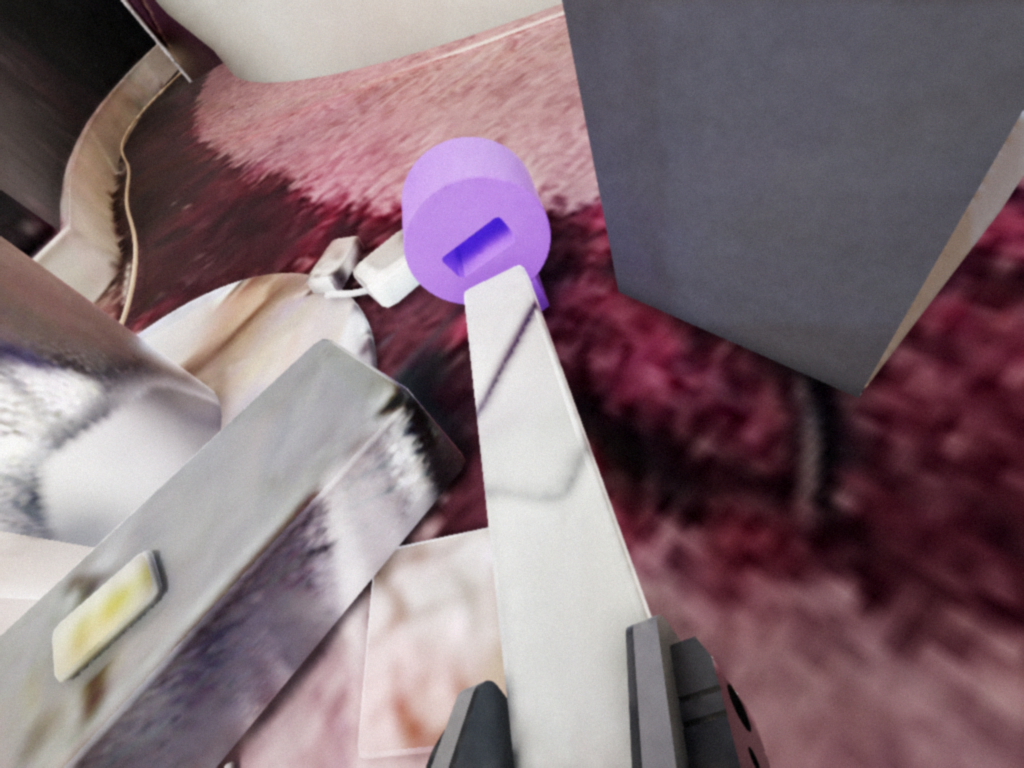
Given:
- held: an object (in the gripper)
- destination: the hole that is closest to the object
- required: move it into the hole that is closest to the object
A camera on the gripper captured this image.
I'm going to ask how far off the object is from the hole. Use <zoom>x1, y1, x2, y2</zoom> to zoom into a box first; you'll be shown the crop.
<zoom>270, 150, 640, 520</zoom>
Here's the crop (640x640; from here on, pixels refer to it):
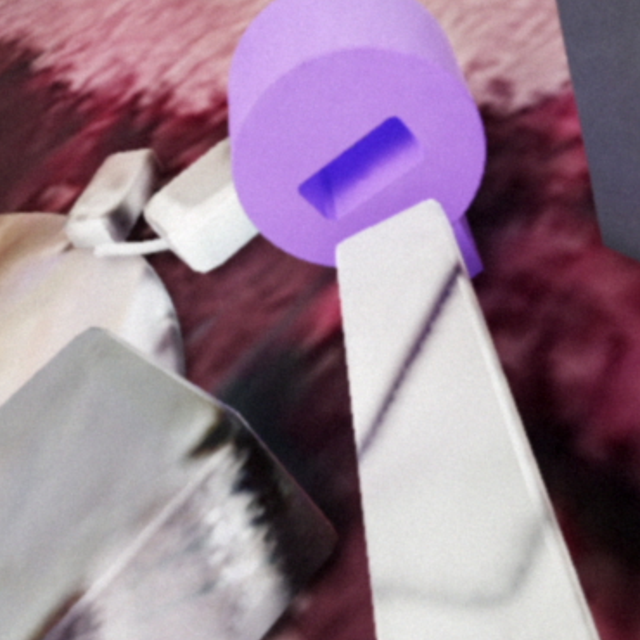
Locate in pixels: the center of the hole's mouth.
(361, 171)
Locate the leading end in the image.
(392, 235)
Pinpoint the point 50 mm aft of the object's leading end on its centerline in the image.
(412, 323)
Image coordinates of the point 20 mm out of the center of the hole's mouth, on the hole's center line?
(370, 209)
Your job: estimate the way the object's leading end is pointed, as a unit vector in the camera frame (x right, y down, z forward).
[-0.14, -0.64, 0.75]
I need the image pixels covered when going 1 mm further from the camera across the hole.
2.6
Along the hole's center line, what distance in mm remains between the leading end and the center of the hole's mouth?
25 mm
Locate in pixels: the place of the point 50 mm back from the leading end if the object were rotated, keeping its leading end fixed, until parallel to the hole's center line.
(419, 351)
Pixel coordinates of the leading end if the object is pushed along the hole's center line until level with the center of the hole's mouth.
(380, 187)
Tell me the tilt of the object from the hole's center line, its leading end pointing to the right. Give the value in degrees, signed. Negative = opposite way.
0
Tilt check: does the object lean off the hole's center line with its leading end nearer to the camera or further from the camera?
further
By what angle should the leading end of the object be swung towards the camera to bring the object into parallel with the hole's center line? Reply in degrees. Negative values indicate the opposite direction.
12
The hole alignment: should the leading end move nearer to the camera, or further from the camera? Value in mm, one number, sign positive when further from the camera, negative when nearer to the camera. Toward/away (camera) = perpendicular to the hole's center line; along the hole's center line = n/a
-8
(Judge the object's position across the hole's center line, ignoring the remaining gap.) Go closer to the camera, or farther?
Closer.
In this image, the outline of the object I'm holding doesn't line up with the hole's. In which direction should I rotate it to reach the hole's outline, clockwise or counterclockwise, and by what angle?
Counterclockwise, 12°.
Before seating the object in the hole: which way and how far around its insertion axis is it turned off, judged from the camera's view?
clockwise 12°
